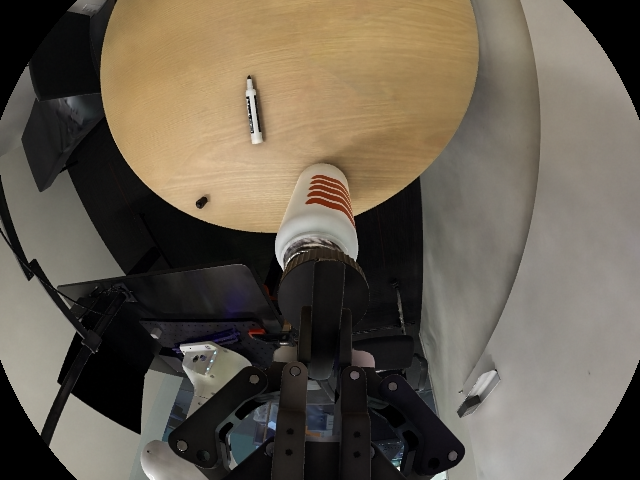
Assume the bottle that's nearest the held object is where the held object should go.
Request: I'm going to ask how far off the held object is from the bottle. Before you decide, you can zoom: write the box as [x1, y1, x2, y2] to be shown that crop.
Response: [230, 160, 470, 400]
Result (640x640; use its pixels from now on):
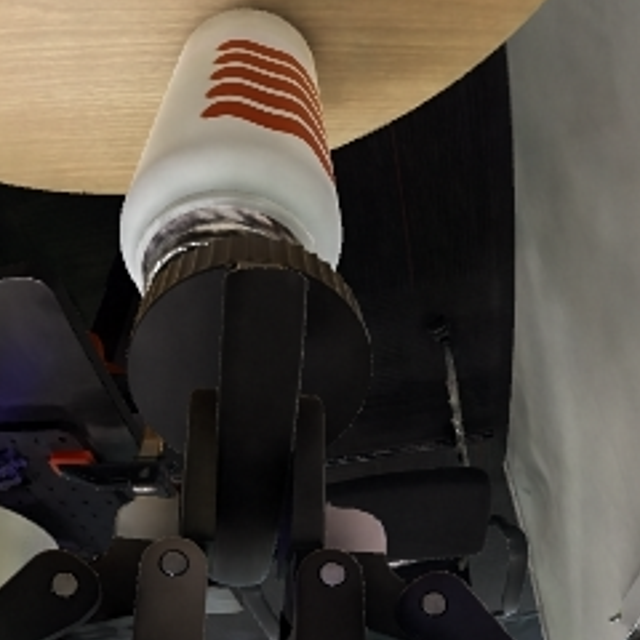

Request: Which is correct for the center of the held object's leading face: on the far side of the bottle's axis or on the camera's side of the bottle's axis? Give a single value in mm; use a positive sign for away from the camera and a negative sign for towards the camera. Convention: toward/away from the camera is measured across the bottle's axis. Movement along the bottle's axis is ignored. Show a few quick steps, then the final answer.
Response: Leading end at (249, 342), bottle at (223, 304)
Gap along the axis ≈ 32.3 mm
Pushed straight on, it lands at (252, 275)
Its miss has a component of 31.7 px towards the camera
Scale that way ≈ 2.18 px/mm
Offset = 31.7 / 2.18 = 14.5 mm
Final answer: -14.5

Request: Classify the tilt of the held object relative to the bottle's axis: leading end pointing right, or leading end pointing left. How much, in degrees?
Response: left, 1°

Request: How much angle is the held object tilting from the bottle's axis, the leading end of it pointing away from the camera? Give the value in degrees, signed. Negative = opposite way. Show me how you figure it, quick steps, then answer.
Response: Leading end at (249, 342)
50 mm back along its center line: (250, 443)
If it were straight, that would be at (242, 484)
The difference has a component of 33.6 px towards the camera
At about 2.26 px/mm, that's 33.6 / 2.26 = 14.9 mm
Its back end leans asin(14.9 / 50) = 17° that way, so its leading end points away from the camera
Final answer: 17
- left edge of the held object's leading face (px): (135, 334)
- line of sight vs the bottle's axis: 42°
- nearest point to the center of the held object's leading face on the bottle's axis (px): (217, 372)
